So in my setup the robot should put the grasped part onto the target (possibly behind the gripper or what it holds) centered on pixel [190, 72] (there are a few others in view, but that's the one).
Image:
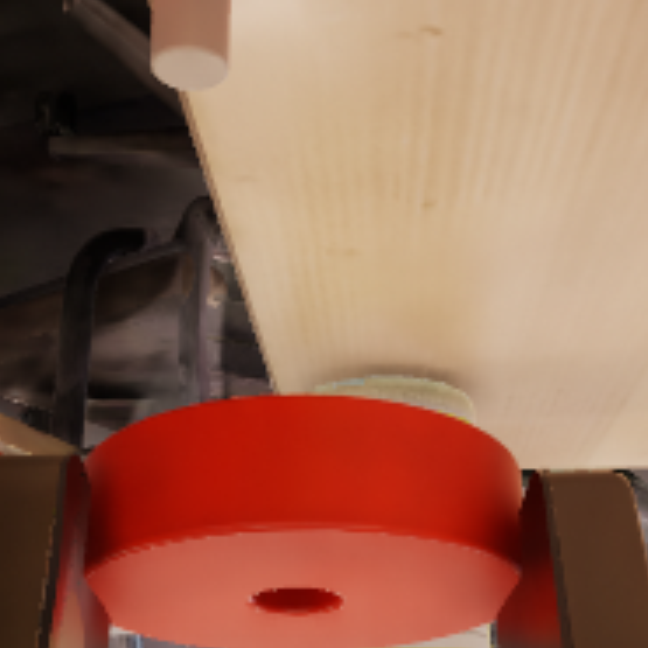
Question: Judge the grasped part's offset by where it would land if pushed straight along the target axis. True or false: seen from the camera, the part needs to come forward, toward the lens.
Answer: True
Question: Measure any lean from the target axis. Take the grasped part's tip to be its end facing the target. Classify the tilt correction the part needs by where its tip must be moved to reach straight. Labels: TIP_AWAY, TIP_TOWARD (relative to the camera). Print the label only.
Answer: TIP_TOWARD
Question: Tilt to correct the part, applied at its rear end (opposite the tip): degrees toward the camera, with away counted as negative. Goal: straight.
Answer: -8°
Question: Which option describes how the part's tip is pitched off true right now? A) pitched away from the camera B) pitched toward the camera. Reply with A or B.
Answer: A
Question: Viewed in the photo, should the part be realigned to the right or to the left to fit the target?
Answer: Left
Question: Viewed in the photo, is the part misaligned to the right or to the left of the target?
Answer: Right
